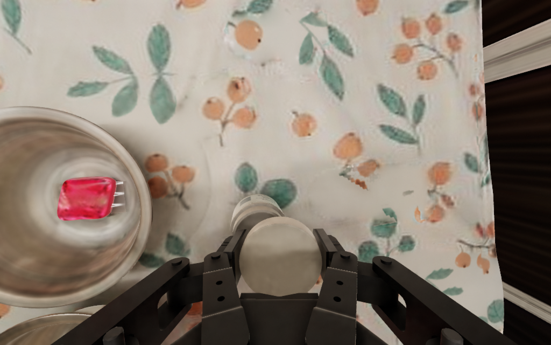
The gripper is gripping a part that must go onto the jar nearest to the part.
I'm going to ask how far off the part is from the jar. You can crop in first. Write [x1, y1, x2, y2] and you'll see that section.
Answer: [220, 185, 380, 345]
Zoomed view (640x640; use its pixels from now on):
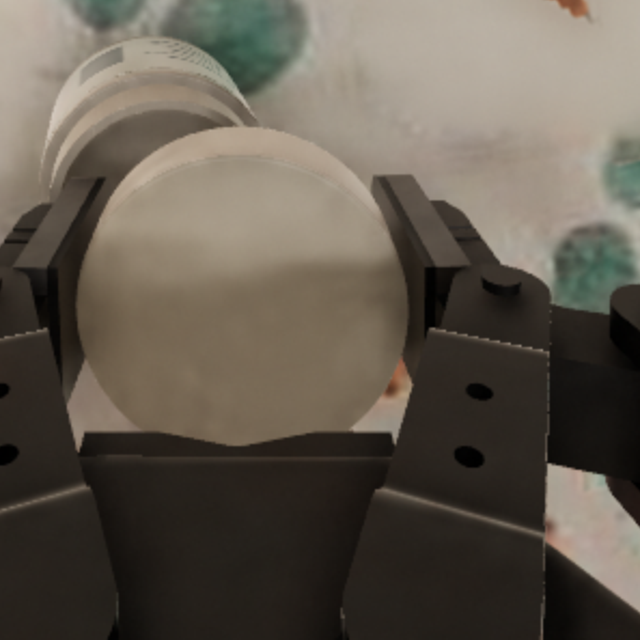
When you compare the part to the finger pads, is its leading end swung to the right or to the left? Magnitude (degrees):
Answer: 0°
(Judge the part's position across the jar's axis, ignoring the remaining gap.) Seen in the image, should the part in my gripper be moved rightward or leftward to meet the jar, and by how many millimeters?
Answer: Leftward, 10.8 mm
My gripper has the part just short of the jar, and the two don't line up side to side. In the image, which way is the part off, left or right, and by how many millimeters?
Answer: Right, 10.8 mm
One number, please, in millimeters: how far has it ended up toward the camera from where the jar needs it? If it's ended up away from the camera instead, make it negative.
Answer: -5.9 mm
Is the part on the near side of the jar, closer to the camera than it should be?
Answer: No
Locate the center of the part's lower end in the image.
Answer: [241, 272]
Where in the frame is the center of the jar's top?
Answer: [162, 210]
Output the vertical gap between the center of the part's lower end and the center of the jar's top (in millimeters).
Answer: 19.4 mm
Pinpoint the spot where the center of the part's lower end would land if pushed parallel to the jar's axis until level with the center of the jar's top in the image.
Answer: [224, 222]
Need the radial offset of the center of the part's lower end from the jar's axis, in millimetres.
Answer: 12.3 mm
